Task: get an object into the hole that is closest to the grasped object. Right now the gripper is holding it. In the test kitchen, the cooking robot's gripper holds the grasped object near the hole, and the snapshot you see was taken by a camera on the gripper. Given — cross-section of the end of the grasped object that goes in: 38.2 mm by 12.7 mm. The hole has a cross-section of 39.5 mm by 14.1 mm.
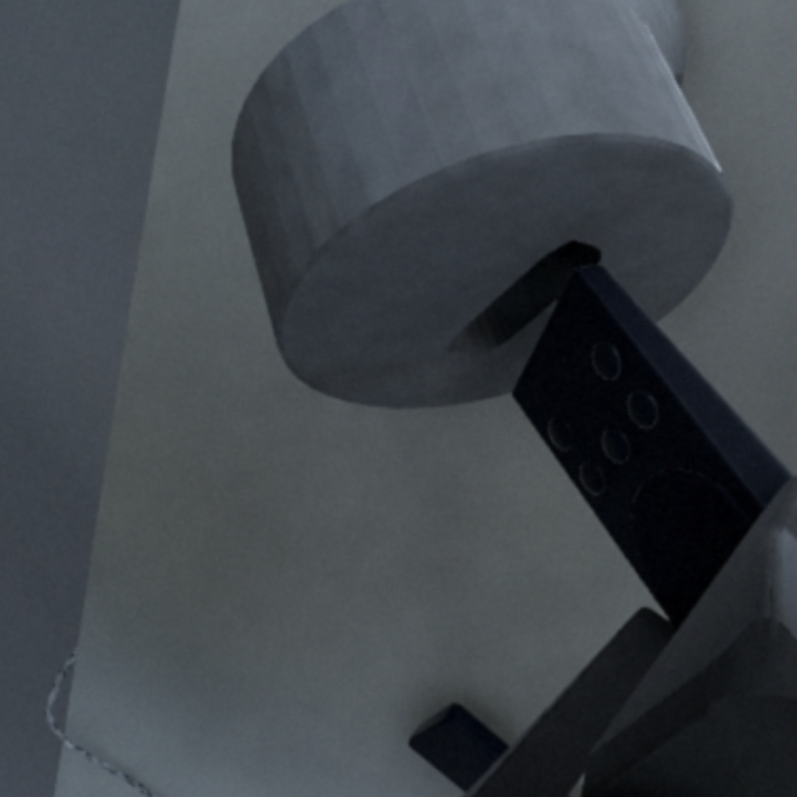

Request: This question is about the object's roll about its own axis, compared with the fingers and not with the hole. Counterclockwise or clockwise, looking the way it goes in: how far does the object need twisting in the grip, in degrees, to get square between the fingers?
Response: clockwise, 19 degrees
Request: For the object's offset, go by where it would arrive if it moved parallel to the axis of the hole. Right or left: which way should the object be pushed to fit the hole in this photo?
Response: It should be pushed to the left.
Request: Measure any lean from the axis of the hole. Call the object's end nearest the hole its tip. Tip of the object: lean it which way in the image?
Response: Right
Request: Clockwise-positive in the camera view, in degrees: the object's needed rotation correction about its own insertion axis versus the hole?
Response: 18°
